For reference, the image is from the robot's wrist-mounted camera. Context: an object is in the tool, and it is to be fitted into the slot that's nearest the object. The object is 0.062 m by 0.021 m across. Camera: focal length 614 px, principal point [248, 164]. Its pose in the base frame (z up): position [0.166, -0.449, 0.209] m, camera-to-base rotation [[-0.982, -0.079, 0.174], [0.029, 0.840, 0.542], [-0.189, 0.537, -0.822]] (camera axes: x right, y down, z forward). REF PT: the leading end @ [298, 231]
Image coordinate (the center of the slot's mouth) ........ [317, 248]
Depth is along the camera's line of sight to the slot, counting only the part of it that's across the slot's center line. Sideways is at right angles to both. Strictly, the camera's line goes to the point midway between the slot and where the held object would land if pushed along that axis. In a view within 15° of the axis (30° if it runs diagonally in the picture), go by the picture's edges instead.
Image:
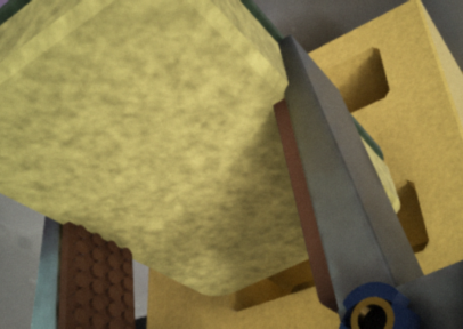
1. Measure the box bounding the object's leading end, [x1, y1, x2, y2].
[214, 159, 401, 300]

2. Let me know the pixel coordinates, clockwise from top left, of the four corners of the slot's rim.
[227, 248], [412, 176], [431, 248], [229, 314]

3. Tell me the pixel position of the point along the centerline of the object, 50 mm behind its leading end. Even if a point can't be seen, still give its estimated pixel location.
[186, 147]

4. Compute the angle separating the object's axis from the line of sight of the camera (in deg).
38 degrees

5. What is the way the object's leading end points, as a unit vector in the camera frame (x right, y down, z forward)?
[0.56, 0.45, 0.70]

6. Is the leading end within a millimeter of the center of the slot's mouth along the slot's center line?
no

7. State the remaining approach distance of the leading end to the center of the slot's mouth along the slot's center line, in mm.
8.7 mm

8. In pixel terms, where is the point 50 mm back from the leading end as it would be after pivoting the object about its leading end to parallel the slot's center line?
[185, 145]

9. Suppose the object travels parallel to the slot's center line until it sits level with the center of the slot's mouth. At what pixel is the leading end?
[313, 242]

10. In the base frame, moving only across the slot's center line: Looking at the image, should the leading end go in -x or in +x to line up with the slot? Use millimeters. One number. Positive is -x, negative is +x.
1.2

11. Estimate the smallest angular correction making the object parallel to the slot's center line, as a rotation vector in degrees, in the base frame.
[0, 0, 0]

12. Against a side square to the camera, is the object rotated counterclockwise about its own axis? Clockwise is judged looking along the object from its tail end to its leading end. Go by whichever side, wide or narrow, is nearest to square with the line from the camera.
no

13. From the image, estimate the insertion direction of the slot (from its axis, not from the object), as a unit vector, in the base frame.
[-0.47, 0.77, -0.42]

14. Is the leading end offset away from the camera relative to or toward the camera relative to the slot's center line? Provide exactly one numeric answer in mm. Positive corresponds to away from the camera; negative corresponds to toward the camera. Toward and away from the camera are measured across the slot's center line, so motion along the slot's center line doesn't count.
2.1

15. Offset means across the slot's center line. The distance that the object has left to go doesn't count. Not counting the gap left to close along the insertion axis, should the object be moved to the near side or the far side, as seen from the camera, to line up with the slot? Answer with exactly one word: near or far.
near

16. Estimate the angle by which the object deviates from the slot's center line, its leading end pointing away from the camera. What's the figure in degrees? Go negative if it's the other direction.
1

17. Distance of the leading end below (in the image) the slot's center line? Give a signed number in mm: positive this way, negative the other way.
-0.6

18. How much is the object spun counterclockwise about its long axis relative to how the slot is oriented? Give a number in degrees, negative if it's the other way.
5

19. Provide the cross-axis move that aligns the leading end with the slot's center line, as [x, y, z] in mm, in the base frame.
[-1.2, 0.2, 1.8]

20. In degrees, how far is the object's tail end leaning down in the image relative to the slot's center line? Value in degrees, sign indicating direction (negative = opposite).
0

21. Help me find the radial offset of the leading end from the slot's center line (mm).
2.2 mm
